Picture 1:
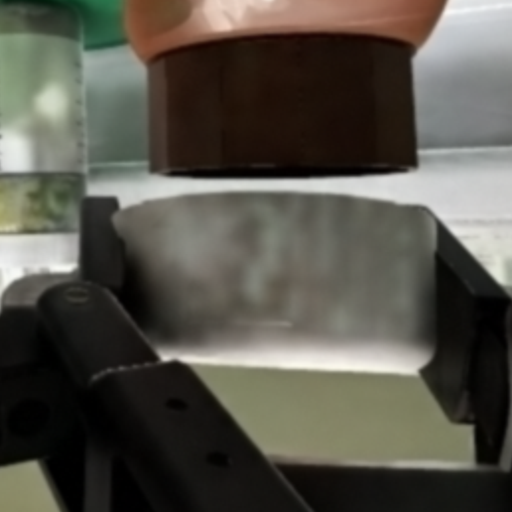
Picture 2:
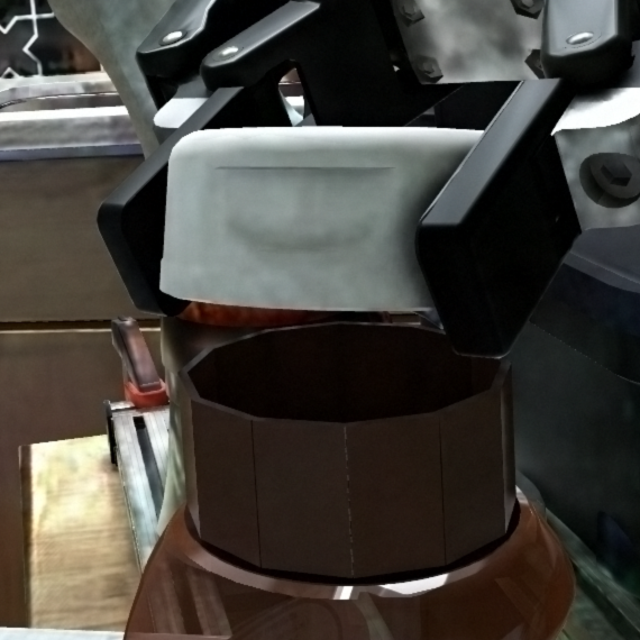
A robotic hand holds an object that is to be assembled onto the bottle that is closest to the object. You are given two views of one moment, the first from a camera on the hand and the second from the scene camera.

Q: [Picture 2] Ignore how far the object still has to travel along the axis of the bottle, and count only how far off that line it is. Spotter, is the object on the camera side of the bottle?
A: No

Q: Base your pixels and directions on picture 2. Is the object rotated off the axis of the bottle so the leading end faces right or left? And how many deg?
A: 3° left

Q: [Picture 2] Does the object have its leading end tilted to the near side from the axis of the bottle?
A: yes

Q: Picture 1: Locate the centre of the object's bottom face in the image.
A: x=265, y=222

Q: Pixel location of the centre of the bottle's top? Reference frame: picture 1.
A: x=280, y=173

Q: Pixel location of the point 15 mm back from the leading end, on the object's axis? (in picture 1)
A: x=268, y=309

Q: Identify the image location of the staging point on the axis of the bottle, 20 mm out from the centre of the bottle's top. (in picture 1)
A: x=284, y=283

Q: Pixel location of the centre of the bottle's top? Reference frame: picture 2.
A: x=341, y=366

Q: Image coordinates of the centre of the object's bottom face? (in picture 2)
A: x=339, y=292

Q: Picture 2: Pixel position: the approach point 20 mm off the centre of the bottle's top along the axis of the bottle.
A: x=333, y=231

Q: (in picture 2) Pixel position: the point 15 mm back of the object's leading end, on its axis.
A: x=339, y=192

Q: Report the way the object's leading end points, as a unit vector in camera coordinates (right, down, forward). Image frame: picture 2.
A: [-0.01, 1.00, -0.03]

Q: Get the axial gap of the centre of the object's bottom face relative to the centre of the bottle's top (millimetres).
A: 9

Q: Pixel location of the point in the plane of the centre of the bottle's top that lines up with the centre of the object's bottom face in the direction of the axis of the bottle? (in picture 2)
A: x=343, y=349

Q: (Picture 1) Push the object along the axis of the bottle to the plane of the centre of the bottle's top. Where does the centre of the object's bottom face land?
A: x=264, y=171

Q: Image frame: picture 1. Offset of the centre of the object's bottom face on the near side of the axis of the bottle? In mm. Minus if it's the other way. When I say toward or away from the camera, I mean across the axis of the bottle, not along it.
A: 8
